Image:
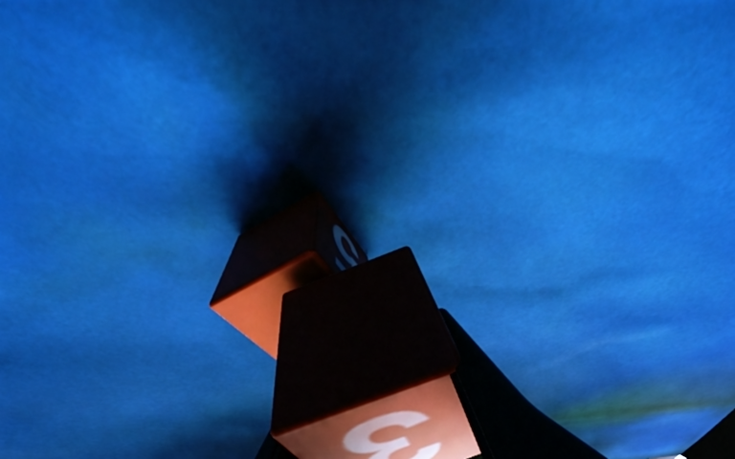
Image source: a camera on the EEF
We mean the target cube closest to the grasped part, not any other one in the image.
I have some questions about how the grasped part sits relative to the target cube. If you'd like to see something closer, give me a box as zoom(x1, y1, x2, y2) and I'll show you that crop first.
zoom(50, 9, 500, 459)
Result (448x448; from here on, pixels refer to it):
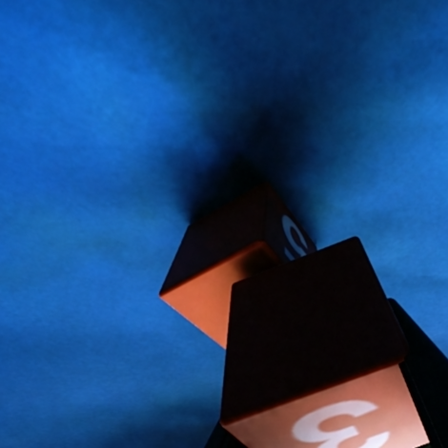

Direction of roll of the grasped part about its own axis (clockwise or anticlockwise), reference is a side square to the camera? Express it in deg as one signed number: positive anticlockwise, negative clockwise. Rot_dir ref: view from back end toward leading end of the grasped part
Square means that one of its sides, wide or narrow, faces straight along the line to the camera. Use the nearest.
12

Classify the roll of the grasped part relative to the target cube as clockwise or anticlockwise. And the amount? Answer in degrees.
Clockwise, 10°

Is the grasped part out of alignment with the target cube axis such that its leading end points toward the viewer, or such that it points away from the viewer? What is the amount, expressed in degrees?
Away, 1°

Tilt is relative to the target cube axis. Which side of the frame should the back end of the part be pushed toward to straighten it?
Left

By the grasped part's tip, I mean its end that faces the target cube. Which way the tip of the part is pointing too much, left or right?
It points too much to the left.

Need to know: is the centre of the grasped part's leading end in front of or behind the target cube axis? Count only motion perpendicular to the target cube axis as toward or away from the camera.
In front
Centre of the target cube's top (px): [246, 307]
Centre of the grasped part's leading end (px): [316, 301]
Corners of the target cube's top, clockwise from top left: [154, 296], [261, 239], [328, 316], [234, 359]
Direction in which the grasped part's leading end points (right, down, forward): [-0.16, -0.53, 0.83]
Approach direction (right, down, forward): [-0.09, -0.54, 0.84]
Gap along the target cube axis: 1.8 mm
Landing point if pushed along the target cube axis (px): [315, 295]
